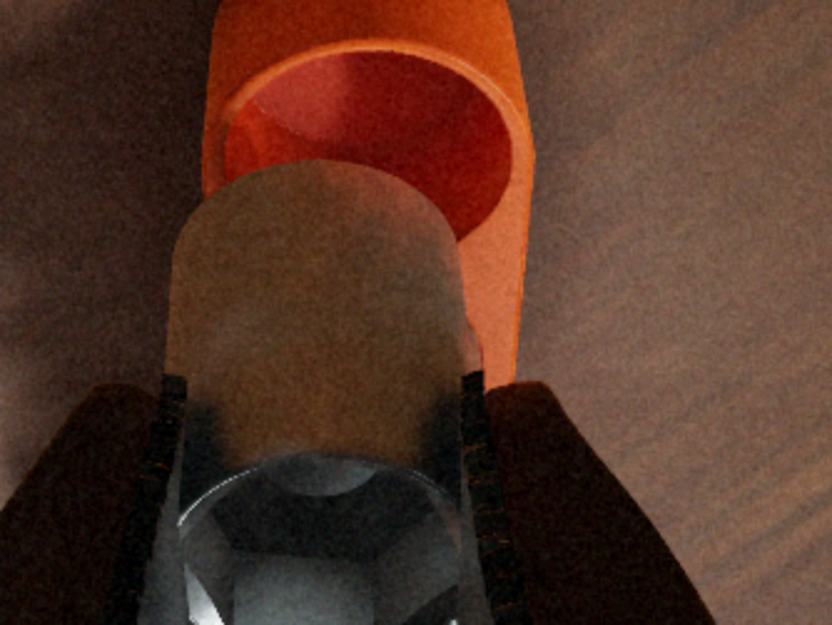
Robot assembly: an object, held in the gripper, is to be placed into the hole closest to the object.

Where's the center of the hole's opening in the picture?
[367, 162]

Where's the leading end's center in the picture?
[315, 265]

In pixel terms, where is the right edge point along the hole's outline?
[511, 159]

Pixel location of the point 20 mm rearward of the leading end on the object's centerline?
[325, 557]

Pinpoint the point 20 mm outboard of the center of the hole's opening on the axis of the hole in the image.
[380, 444]

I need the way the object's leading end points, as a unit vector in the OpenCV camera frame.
[0.00, -0.54, 0.84]

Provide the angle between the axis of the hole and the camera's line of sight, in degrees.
42°

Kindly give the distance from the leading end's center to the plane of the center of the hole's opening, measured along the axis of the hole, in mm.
4.9 mm

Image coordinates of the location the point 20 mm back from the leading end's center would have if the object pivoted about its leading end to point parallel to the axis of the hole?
[320, 571]

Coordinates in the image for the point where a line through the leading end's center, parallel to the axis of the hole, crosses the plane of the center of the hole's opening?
[315, 202]

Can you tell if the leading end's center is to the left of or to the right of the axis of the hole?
left

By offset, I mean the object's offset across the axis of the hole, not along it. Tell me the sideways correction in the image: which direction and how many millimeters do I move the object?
Right, 3.0 mm

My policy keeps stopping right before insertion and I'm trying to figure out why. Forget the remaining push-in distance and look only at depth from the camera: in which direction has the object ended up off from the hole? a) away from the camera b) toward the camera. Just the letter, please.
a

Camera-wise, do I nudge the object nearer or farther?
nearer

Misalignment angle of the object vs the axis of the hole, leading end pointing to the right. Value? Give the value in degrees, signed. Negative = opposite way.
-1

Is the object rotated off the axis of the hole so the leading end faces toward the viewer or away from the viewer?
away

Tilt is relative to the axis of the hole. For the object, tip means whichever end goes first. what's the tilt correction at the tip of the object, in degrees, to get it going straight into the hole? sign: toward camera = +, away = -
+3°
